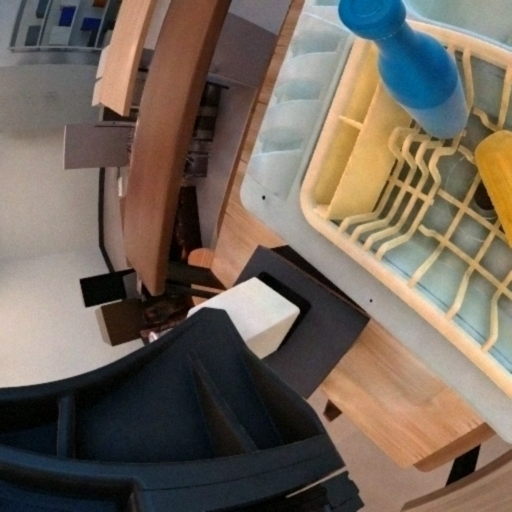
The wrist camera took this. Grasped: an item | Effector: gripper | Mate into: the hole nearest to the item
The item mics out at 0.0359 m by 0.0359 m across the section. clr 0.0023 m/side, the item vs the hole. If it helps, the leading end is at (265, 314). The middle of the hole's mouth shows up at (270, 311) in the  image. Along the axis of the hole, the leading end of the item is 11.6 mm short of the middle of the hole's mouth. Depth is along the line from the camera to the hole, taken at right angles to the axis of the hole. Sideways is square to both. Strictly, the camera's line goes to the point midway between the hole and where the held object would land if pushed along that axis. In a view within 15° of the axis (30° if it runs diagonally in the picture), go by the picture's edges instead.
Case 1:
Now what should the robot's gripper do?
Swing the item's tail end 20° nearer to the camera, pivoting on its leading end. Then push it straight in.

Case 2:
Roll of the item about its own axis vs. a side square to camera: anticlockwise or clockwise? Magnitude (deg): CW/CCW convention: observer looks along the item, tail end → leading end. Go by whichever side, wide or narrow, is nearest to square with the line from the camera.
26° anticlockwise

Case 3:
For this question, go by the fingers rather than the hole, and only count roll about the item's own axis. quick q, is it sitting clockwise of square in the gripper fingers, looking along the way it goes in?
no

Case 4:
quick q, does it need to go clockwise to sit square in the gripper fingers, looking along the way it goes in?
yes

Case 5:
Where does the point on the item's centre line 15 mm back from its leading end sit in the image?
(251, 322)

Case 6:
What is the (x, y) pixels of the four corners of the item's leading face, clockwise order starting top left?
(254, 275), (301, 309), (275, 351), (234, 318)

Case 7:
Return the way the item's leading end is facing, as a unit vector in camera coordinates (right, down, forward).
[0.55, -0.12, 0.82]

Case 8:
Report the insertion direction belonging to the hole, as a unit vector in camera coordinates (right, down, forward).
[0.29, 0.06, 0.95]

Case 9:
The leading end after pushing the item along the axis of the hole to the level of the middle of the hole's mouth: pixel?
(270, 311)
